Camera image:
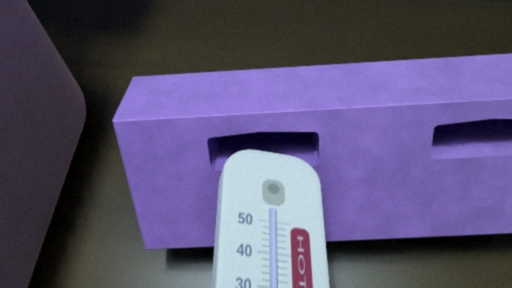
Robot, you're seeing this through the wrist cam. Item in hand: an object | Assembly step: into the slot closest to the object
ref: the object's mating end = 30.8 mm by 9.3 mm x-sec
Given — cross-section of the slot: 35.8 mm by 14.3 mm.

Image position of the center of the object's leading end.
x=269, y=159
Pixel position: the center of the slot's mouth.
x=263, y=150
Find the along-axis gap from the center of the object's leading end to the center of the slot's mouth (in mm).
2.9 mm
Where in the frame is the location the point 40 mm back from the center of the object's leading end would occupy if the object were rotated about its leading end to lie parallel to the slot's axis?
x=271, y=247
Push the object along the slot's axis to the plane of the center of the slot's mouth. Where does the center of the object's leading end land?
x=269, y=154
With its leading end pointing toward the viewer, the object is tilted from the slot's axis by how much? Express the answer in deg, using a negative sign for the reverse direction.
16
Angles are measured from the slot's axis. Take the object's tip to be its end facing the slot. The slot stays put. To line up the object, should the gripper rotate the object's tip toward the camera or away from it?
Rotate the tip 16° away from the camera.
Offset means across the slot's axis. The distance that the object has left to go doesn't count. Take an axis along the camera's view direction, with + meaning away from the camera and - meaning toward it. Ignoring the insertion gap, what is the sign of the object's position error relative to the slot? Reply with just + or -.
+
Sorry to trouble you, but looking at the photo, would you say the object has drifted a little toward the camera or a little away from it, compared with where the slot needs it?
away
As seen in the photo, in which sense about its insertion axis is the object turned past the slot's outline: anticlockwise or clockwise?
clockwise
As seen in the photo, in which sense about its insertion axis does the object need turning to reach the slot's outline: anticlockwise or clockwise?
anticlockwise
